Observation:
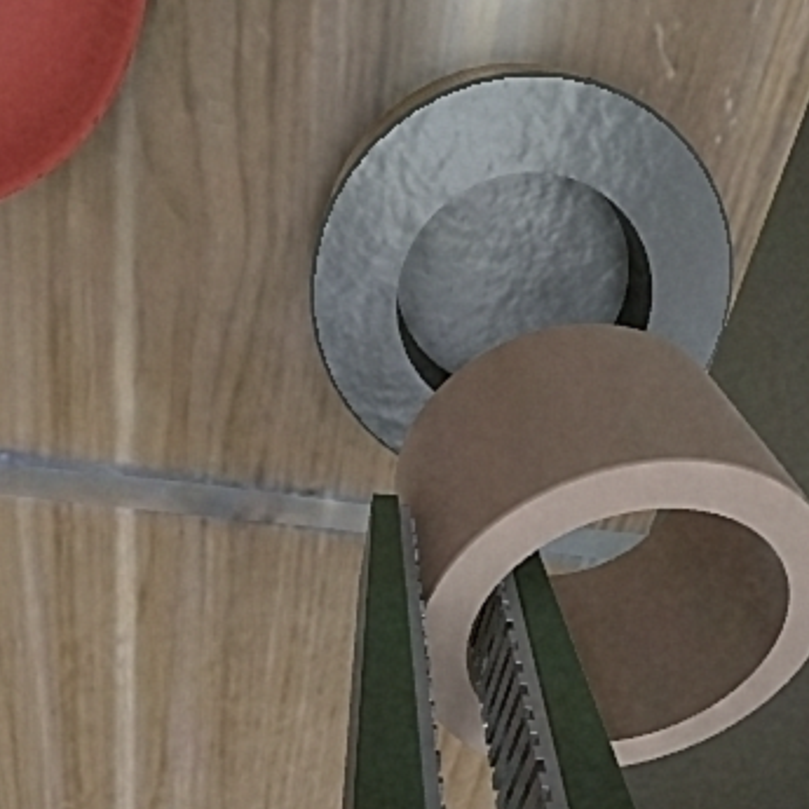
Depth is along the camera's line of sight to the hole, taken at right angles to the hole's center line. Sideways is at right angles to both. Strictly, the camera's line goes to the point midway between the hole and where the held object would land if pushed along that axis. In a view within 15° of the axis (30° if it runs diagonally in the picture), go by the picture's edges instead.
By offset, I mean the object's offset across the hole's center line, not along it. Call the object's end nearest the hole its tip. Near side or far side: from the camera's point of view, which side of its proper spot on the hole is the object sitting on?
Far side
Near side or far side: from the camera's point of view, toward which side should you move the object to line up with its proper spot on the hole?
Near side
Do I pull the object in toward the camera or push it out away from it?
Pull it in toward the camera, 10.2 mm.
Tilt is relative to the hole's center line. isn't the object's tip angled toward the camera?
yes
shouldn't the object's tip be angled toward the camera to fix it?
no
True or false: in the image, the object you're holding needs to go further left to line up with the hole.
False
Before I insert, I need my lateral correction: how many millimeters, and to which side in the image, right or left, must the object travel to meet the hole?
7.5 mm, right
